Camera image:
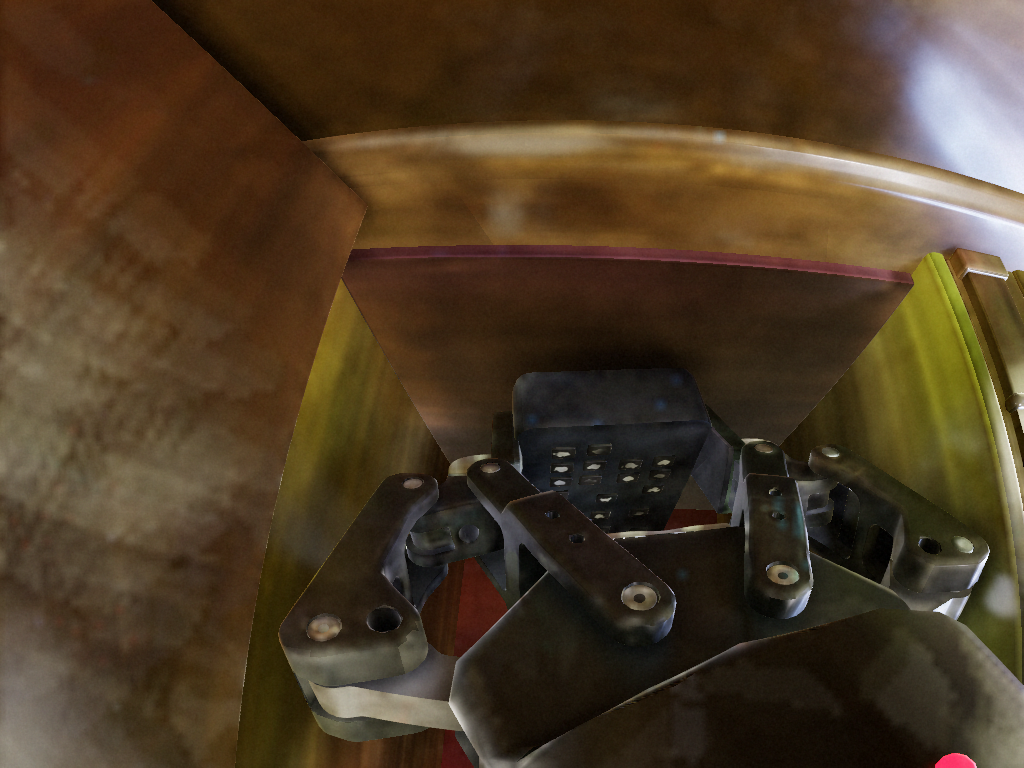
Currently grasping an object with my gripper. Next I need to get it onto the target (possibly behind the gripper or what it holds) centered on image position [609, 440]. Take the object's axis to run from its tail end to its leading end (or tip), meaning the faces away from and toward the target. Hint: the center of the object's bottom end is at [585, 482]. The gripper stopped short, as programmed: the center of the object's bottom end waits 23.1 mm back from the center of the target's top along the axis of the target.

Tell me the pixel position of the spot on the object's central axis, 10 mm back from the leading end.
[588, 504]
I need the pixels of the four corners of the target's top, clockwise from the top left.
[328, 260], [917, 283], [716, 510], [471, 500]
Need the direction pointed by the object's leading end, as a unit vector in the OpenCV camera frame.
[-0.04, -0.73, 0.68]
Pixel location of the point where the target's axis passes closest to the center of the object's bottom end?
[607, 491]
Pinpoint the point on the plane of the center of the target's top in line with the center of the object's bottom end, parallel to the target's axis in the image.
[587, 430]
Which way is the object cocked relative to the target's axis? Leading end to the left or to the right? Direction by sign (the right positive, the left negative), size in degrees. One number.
-9
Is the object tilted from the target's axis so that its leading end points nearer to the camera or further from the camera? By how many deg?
further, 14 deg
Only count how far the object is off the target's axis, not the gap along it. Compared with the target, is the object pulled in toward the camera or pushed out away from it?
Pulled in
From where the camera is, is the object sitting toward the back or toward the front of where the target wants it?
front
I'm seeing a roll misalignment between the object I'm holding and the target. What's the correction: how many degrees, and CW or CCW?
5° CCW
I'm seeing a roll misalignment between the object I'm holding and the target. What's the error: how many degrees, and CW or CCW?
5° CW
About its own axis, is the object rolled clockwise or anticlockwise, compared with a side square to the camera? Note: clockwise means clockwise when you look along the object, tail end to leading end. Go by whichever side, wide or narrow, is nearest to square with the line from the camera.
clockwise
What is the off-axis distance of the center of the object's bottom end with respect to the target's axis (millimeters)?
14 mm
